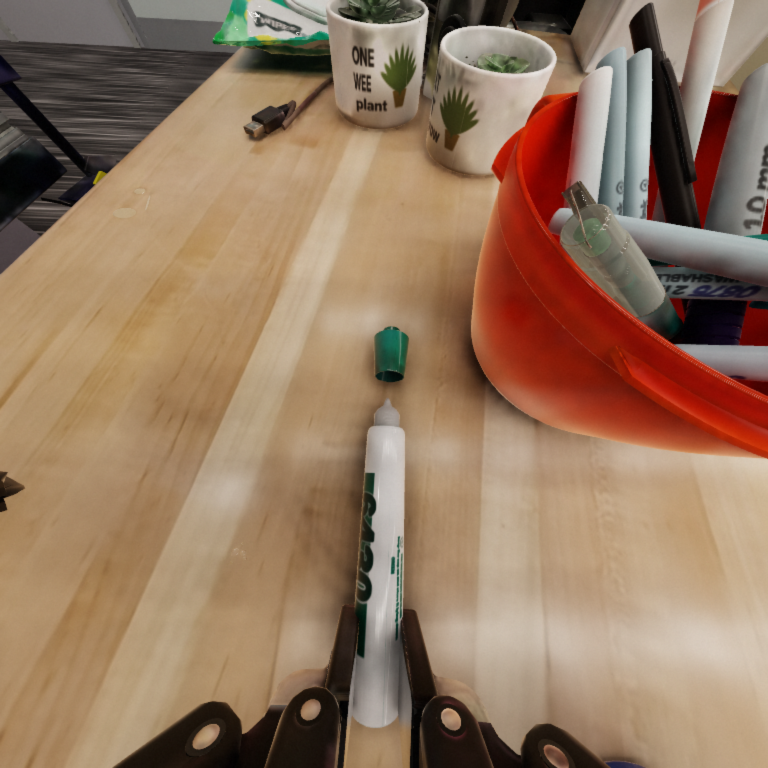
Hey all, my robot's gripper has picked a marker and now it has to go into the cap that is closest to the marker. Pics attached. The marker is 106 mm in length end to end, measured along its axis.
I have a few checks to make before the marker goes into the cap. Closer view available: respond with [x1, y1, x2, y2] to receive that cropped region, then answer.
[290, 340, 470, 520]
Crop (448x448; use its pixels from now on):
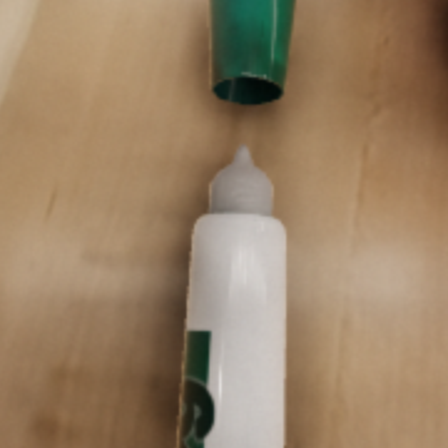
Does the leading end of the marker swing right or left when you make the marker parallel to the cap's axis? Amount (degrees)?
0 degrees
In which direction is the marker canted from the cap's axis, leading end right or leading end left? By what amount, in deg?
0 degrees
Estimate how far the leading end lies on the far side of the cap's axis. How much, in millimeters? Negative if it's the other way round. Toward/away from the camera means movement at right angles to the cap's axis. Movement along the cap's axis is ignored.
0.0
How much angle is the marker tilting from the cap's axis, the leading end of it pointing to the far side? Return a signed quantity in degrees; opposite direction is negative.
0
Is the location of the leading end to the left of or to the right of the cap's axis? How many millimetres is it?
Left, 0.4 mm
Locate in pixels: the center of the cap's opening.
(247, 91)
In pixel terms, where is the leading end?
(243, 145)
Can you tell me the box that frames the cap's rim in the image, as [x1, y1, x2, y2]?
[214, 76, 282, 104]
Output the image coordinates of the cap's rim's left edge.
(213, 89)
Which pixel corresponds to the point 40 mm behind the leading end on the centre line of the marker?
(233, 366)
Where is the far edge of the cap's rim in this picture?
(247, 104)
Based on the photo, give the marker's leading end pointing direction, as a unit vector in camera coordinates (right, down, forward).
[0.05, -0.93, 0.36]
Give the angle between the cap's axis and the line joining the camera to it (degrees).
67 degrees
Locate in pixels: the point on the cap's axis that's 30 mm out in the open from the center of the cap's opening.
(241, 239)
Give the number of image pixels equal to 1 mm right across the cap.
4.9
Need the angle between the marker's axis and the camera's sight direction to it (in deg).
72 degrees
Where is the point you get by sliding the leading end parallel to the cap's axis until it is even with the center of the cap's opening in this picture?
(245, 91)
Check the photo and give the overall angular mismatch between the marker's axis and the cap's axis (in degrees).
0 degrees
